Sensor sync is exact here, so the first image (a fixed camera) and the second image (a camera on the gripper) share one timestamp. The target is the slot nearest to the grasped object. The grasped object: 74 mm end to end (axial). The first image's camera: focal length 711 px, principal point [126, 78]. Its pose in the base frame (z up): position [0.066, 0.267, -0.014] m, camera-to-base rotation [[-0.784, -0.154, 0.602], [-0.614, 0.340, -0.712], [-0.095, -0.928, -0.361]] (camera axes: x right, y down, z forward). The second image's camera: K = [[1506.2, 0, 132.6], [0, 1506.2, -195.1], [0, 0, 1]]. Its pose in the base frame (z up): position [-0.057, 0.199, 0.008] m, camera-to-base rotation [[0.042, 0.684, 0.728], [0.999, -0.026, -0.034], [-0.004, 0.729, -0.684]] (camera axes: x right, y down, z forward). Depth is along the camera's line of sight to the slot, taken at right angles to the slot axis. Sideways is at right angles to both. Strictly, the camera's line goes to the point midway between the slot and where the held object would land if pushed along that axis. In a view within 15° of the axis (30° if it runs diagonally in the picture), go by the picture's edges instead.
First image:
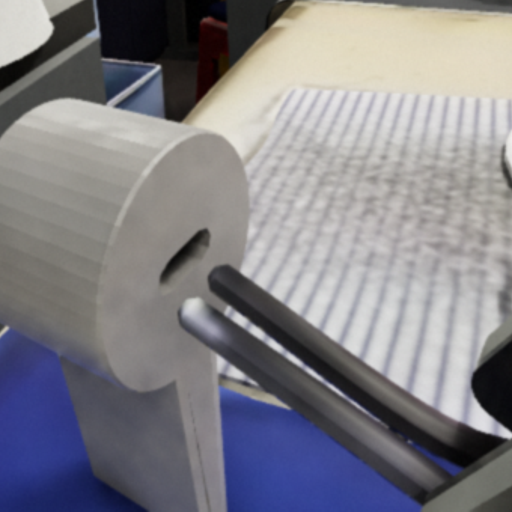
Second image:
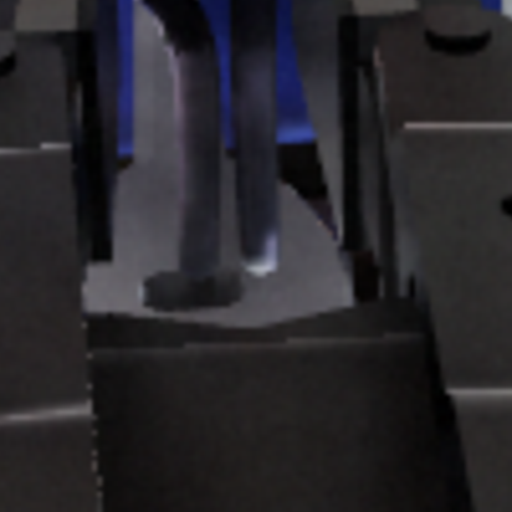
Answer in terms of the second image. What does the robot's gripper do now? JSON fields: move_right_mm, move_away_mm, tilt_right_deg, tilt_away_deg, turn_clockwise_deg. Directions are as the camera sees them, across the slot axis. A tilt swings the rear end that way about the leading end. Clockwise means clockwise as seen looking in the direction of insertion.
{"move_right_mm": -4.3, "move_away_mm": 0.0, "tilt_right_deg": 0, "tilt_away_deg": -20, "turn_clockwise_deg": 0}
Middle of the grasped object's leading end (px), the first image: [196, 288]
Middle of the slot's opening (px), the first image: [185, 260]
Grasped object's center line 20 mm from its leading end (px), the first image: [331, 388]
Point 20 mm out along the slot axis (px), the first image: [320, 310]
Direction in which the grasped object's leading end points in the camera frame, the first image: [-0.76, -0.47, 0.45]
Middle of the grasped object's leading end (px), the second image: [228, 271]
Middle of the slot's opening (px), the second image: [192, 289]
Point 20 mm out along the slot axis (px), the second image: [190, 208]
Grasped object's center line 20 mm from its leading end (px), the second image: [229, 137]
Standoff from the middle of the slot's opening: 4.7 mm
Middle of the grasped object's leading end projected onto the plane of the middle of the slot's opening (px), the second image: [228, 289]
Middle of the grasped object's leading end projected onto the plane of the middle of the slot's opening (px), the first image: [168, 276]

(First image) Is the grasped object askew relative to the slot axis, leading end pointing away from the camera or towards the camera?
Towards
